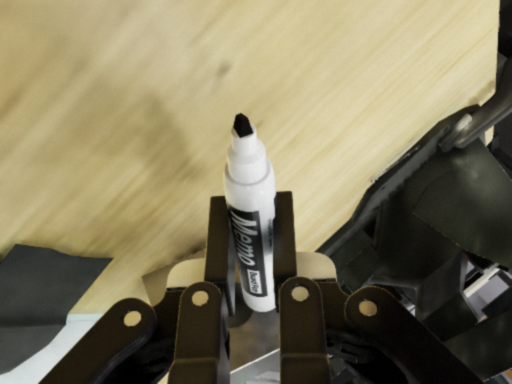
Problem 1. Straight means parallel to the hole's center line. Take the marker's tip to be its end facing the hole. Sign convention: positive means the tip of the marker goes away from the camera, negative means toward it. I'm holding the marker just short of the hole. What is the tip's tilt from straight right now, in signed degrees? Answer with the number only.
-5

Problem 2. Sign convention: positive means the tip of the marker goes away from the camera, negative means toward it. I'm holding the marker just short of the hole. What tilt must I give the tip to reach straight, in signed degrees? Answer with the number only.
5

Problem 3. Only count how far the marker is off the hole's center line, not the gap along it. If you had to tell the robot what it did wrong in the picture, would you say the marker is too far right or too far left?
I'd say it's too far right.

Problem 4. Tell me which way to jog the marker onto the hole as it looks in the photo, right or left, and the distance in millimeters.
Left, 16 millimeters
